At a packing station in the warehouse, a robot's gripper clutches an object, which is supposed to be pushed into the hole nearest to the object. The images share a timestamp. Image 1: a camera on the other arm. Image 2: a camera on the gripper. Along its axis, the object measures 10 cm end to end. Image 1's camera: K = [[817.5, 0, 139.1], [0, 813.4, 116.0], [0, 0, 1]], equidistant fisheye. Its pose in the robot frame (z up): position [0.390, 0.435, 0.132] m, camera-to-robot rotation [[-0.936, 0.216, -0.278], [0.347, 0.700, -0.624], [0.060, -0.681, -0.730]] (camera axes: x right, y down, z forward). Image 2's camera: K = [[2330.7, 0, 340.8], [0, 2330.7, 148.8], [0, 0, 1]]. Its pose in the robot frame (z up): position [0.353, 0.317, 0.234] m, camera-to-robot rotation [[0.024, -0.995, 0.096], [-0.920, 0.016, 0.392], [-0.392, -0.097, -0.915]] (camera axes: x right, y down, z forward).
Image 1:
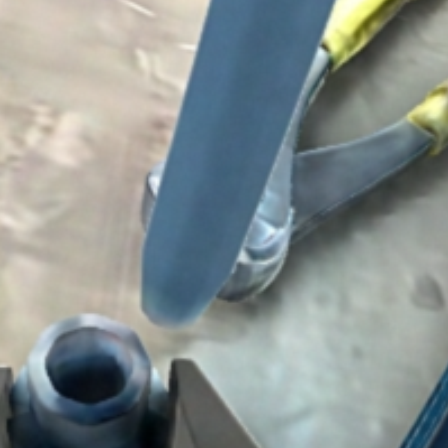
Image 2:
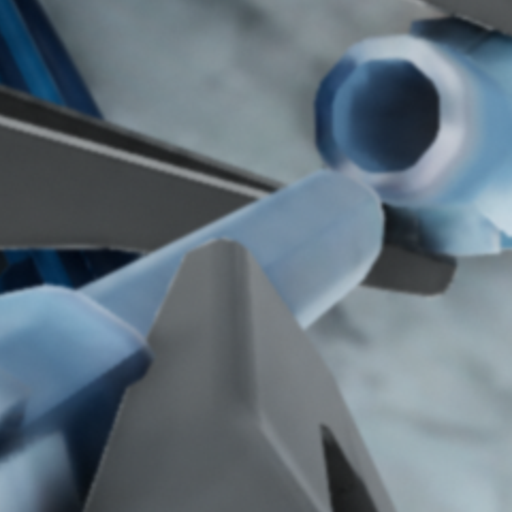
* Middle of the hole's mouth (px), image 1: (89, 364)
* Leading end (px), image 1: (169, 307)
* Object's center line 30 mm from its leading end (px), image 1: (244, 86)
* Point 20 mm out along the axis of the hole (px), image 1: (90, 278)
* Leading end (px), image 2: (345, 215)
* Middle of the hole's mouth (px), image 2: (385, 115)
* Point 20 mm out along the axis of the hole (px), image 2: (293, 88)
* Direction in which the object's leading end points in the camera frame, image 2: [0.23, -0.12, 0.97]
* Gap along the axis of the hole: 8.7 mm
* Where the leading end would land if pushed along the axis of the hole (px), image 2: (383, 222)
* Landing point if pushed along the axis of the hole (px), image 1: (163, 342)
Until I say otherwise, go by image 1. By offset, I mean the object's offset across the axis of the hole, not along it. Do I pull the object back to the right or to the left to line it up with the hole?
left
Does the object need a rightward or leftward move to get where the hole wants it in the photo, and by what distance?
Leftward, 8.6 mm
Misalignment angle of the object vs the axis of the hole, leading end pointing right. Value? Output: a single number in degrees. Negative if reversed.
-7
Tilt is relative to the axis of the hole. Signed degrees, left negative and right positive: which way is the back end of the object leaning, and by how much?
+7°
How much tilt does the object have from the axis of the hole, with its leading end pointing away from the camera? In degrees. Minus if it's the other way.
-14
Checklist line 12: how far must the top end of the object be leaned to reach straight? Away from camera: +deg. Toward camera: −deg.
-14°
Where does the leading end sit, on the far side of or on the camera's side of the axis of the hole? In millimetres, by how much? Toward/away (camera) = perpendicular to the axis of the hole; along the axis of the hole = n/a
Far side, 4.1 mm
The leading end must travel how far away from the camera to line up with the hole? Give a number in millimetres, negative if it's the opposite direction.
-4.1
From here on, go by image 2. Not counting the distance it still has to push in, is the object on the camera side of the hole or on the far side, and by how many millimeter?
On the camera side, 2.2 mm.
